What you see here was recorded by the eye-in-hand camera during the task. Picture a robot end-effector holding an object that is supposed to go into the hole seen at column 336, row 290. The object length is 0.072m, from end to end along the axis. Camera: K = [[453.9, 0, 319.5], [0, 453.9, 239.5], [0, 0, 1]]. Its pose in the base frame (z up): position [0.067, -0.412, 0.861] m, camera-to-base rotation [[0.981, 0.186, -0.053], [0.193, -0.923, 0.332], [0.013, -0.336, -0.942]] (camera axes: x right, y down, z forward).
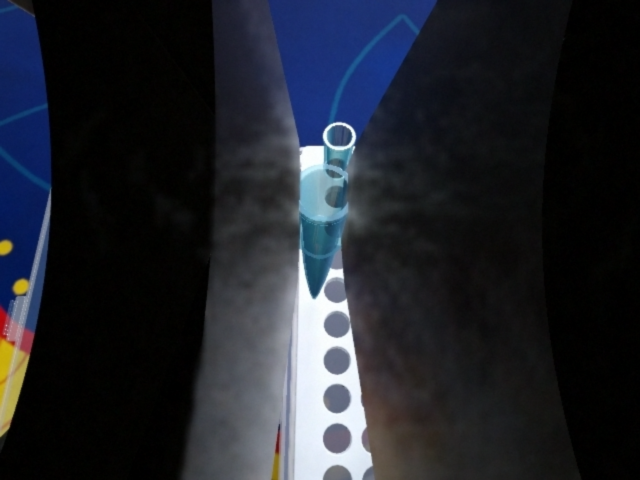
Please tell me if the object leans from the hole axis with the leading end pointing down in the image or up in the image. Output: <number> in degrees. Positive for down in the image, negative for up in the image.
0.1
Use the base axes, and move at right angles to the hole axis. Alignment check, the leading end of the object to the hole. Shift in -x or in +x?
+x
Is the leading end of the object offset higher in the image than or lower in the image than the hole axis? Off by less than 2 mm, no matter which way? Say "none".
Lower
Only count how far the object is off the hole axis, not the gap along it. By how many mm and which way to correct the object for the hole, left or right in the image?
6.9 mm right
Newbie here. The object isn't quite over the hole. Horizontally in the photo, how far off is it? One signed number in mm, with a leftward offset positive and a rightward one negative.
+6.9 mm
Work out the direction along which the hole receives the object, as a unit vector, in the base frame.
[0.00, 0.00, -1.00]
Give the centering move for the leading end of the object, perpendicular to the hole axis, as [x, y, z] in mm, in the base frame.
[6.2, 4.1, 0.0]
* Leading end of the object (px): (314,297)
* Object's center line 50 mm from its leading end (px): (319,240)
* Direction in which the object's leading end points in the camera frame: [-0.03, 0.34, 0.94]
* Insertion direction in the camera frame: [-0.01, 0.34, 0.94]
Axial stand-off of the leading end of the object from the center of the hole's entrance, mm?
Can't tell exactly from nearly end-on: probably 0 to 15 mm. A side view would help.
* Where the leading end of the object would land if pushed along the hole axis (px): (314,299)
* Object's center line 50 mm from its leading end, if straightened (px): (314,240)
